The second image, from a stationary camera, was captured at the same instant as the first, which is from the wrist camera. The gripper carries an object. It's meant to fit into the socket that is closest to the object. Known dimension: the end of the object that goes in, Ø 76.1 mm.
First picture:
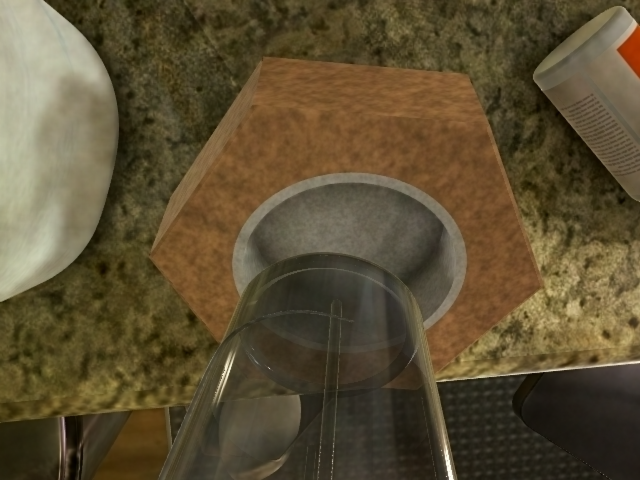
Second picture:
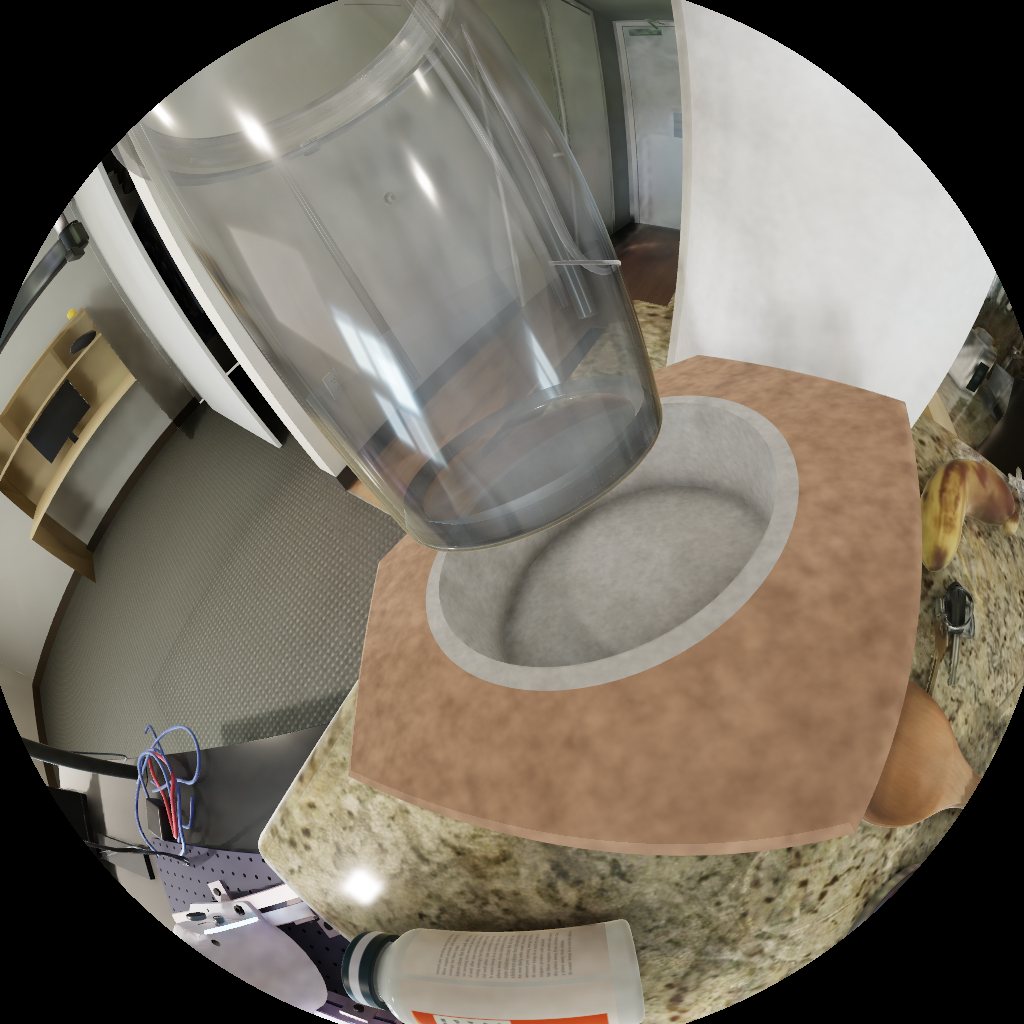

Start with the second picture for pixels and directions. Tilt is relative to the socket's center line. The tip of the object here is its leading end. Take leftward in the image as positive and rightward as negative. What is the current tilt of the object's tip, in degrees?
4°

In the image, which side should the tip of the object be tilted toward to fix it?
Right

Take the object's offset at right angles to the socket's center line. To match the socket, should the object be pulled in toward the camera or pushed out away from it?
Pulled in

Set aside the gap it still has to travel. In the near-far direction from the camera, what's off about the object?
It's too far from the camera.

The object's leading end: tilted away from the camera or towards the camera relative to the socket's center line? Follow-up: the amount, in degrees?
0°

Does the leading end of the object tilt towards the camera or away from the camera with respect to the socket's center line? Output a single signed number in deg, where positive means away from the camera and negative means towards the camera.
0
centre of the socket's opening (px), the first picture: (348, 272)
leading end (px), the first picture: (328, 323)
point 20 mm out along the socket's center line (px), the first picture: (350, 309)
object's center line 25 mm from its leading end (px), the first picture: (324, 371)
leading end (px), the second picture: (529, 460)
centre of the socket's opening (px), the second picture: (588, 498)
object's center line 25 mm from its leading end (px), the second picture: (484, 374)
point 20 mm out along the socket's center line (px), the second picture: (544, 422)
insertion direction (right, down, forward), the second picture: [0.51, 0.73, 0.46]
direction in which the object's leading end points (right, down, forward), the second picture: [0.45, 0.76, 0.47]
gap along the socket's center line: 6.5 mm
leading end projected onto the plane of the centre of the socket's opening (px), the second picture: (541, 479)
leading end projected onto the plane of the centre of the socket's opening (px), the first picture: (328, 311)
